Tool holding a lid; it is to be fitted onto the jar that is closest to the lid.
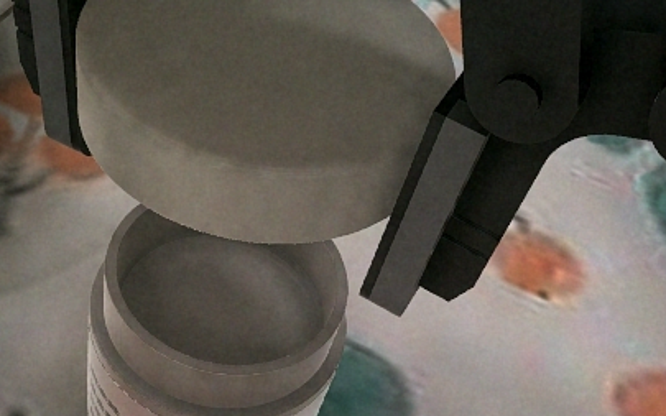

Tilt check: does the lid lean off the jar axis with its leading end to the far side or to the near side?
near side
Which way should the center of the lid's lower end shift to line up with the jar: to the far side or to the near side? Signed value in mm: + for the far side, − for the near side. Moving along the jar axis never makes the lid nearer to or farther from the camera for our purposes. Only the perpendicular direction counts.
0
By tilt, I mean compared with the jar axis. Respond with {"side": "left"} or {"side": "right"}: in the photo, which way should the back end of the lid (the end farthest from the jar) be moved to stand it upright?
{"side": "right"}
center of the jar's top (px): [229, 270]
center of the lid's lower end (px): [258, 114]
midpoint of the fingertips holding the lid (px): [251, 176]
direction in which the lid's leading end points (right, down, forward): [-0.13, 0.61, 0.78]
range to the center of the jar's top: 15.9 cm
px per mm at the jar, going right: 5.7
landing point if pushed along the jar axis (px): [226, 267]
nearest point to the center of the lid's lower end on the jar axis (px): [262, 117]
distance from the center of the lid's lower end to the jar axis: 1 mm
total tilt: 3 degrees
